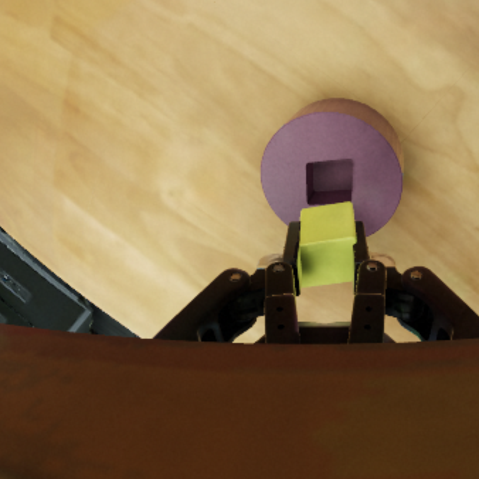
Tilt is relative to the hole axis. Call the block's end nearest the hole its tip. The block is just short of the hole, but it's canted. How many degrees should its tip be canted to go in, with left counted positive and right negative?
-10°
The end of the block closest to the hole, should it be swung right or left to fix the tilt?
It should be swung right.
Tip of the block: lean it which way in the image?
Right
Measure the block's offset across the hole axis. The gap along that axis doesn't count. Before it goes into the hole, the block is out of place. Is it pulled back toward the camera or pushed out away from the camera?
Pushed out
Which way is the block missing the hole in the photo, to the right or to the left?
It's missing it to the right.
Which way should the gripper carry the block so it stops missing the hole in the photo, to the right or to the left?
It should carry it to the left.
